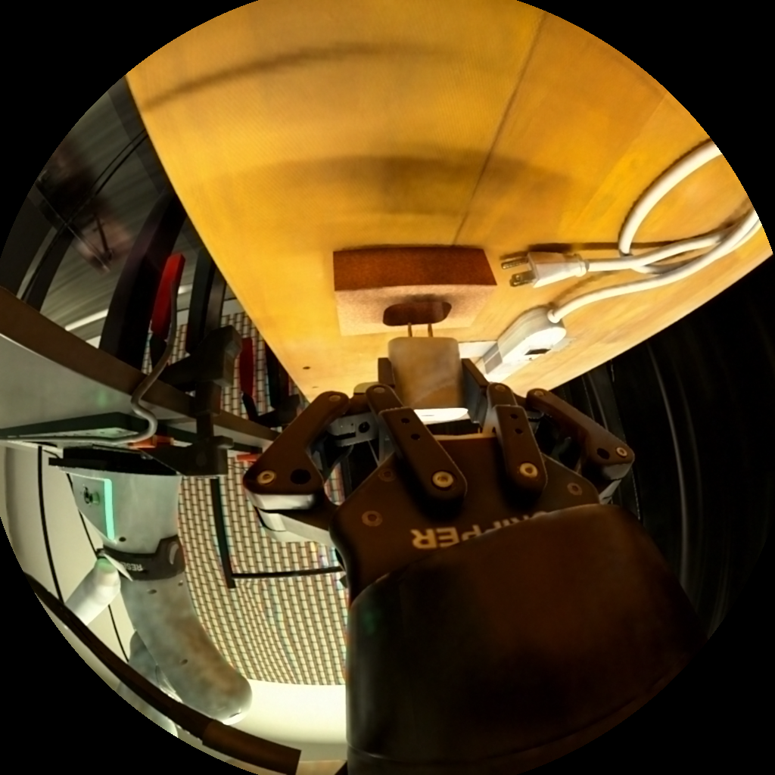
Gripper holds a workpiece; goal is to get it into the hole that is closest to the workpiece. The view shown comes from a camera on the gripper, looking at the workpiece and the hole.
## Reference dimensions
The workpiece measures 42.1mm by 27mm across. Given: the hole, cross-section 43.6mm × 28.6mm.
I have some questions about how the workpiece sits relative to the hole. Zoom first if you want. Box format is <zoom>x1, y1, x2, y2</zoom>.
<zoom>340, 250, 520, 430</zoom>
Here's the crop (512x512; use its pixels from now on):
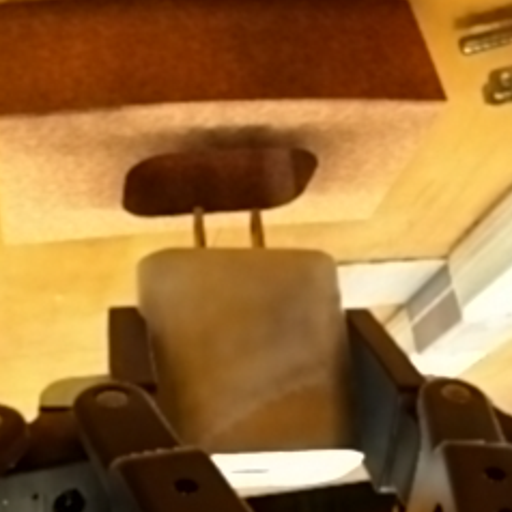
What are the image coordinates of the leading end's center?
(225, 211)
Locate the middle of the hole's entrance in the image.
(219, 184)
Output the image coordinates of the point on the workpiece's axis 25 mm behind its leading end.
(236, 316)
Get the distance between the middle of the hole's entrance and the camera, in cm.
18.1 cm
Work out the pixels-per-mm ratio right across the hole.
4.5
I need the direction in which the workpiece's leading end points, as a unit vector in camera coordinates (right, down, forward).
[-0.04, -0.95, 0.31]
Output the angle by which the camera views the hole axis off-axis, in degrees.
61
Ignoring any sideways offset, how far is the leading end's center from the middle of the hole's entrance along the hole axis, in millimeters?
8 mm
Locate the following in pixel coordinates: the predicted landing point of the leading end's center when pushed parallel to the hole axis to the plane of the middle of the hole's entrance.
(219, 180)
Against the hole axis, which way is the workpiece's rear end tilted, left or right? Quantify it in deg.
4° left
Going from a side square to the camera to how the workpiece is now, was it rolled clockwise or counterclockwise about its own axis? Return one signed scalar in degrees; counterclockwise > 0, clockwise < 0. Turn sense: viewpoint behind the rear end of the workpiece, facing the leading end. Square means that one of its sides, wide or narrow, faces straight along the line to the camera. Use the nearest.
-13
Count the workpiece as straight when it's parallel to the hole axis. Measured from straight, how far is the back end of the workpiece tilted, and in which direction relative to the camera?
4°, toward the camera
